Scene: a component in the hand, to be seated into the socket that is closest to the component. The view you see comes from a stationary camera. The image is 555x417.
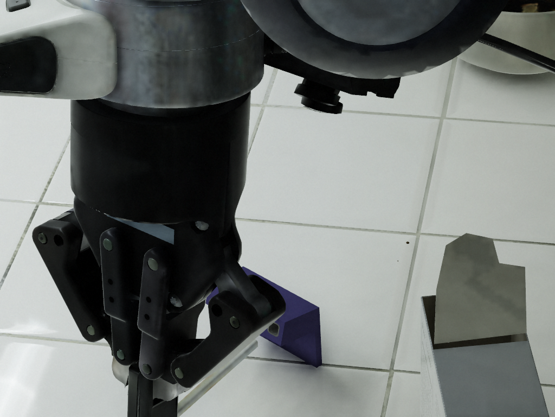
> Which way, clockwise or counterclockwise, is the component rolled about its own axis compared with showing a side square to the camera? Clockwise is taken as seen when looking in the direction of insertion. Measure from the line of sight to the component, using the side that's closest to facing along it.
counterclockwise
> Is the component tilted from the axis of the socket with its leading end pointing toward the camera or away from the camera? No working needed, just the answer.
toward
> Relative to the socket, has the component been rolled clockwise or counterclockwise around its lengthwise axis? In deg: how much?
Can't tell exactly from this view: somewhere between 27 degrees clockwise and 8 degrees counterclockwise. A closer look or another angle would help.
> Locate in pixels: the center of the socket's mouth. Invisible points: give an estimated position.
(273, 328)
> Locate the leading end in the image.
(253, 342)
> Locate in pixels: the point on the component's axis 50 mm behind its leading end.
(190, 399)
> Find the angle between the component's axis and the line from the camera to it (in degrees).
54 degrees
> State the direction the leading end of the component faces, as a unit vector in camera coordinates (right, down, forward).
[0.60, -0.50, 0.63]
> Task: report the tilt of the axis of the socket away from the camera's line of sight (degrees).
45 degrees
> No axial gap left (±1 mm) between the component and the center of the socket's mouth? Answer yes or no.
no
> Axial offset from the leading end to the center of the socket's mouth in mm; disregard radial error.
16.2 mm
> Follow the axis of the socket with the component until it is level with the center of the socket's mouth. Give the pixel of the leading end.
(275, 332)
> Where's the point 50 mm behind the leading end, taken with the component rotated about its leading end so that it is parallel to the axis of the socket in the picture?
(184, 372)
